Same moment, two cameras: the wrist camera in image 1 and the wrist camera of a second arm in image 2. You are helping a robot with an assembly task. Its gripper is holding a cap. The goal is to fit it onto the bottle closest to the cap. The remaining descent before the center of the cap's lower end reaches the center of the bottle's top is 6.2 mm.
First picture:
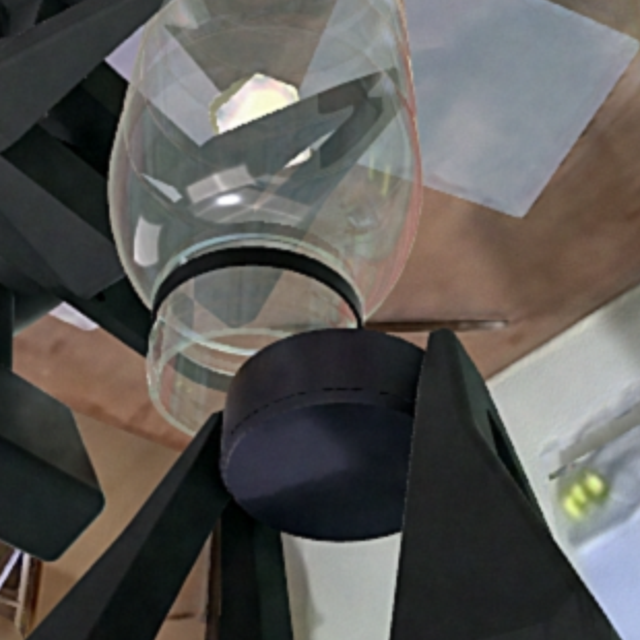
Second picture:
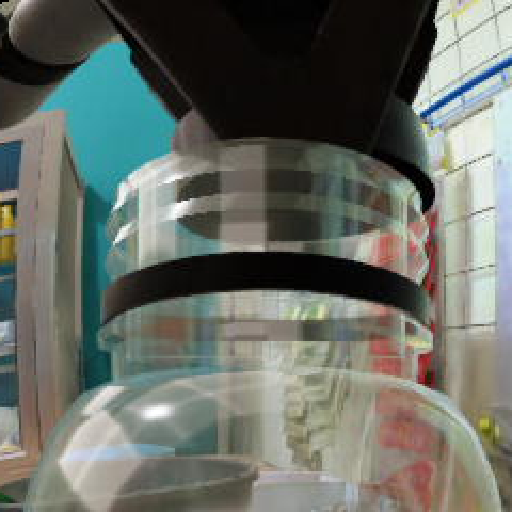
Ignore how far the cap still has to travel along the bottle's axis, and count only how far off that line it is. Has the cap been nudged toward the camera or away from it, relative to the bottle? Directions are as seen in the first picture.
Toward it
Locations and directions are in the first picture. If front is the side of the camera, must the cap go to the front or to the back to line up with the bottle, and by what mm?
To the back, 4.7 mm.
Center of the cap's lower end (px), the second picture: (305, 204)
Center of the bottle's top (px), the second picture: (267, 203)
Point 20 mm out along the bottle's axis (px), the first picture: (247, 496)
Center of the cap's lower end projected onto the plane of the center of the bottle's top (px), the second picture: (304, 238)
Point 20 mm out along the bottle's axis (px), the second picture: (269, 86)
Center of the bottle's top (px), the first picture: (252, 394)
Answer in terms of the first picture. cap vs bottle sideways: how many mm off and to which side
15.1 mm, right
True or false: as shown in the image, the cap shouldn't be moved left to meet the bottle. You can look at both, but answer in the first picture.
False
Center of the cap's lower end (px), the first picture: (341, 411)
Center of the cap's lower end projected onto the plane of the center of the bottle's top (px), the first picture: (341, 380)
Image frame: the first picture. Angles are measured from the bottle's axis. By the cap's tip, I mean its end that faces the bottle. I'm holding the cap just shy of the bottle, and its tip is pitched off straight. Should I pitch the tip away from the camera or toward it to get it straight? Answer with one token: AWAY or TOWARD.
TOWARD
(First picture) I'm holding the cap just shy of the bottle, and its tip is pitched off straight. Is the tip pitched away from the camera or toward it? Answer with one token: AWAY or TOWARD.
AWAY
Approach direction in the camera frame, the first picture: [-0.01, -0.81, 0.59]
